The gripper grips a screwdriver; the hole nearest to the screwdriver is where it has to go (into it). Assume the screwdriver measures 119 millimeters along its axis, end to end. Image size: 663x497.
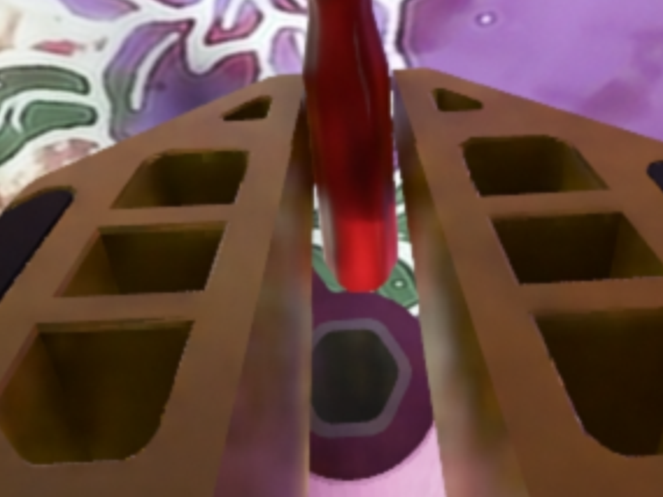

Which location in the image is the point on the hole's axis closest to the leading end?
(338, 281)

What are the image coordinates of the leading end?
(362, 270)

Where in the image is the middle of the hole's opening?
(349, 373)

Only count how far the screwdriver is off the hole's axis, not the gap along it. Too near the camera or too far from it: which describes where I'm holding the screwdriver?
Too far from it.

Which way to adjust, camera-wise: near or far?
Near.

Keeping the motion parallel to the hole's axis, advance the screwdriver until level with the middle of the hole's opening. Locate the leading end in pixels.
(371, 361)

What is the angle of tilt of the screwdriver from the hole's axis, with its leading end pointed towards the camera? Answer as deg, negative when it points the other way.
-3

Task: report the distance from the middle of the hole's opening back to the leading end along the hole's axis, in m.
0.018 m

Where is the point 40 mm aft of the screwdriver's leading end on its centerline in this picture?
(342, 41)
